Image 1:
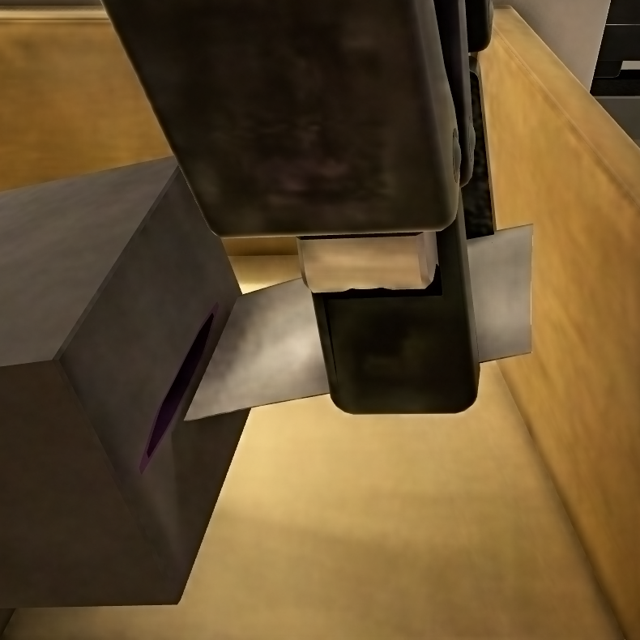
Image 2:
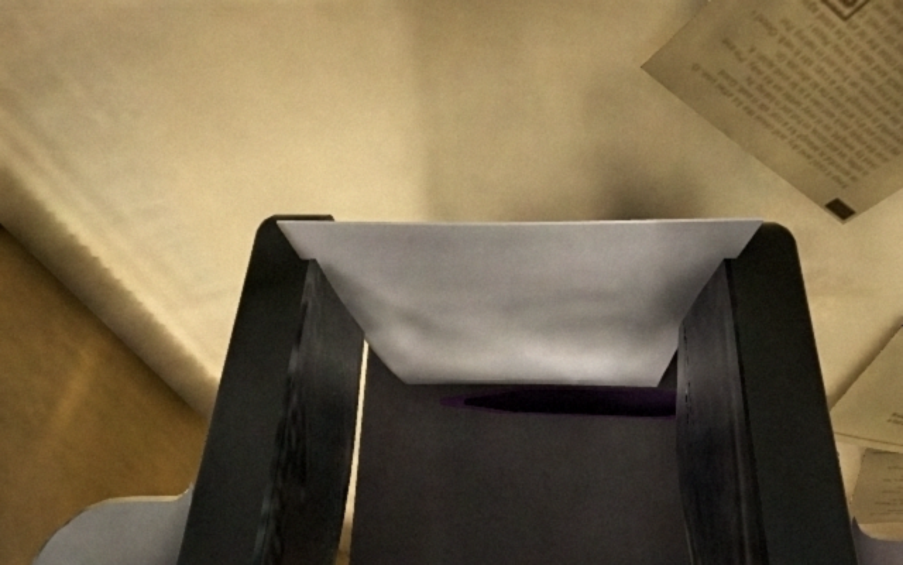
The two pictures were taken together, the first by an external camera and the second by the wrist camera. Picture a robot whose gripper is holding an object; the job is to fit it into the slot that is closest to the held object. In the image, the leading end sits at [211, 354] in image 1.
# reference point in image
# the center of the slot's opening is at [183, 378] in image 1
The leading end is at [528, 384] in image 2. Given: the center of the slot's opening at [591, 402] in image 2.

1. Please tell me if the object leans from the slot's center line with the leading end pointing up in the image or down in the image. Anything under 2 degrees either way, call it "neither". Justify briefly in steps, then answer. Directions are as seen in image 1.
Leading end at [211, 354]
50 mm back along its center line: [480, 290]
If it were straight, that would be at [487, 320]
The difference has a component of 30.7 px up in the image
At about 6.15 px/mm, that's 30.7 / 6.15 = 5.0 mm
Its rear end leans asin(5.0 / 50) = 6° that way, so its leading end points down in the image
Answer: Down
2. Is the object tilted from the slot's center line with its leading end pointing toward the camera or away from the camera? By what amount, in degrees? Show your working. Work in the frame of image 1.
If it were straight, the object would be seen about 65° from end-on
It's seen about 65° from end-on
Its rear end leans 65 - 65 = 0°
Answer: 0 degrees
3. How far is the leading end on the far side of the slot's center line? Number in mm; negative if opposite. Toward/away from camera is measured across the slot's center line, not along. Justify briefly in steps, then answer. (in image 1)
Image 1: leading end at [211, 354], slot at [183, 378]
Image 2: leading end at [528, 384], slot at [591, 402]
Let g be the gap along the axis, d the offset away from image 1's camera, and s the offset downward in image 1
s ≈ -3.7 mm
In image 1 it looks 5.5 mm out along the axis: 0.9 g + 0.44 d + 0.01 s = 5.5
In image 2 it looks -9.6 mm across the axis (right is positive): -0.95 d + 0.3 s = -9.6
Solving: g = 1.8 mm, d = 8.9 mm
Answer: 8.9
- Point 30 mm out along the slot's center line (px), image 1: [347, 360]
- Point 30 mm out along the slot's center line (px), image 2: [612, 328]
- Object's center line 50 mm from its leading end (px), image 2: [507, 262]
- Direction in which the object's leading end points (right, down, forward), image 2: [0.13, 0.34, 0.93]
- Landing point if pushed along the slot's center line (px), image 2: [528, 387]
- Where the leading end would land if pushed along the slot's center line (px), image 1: [202, 355]
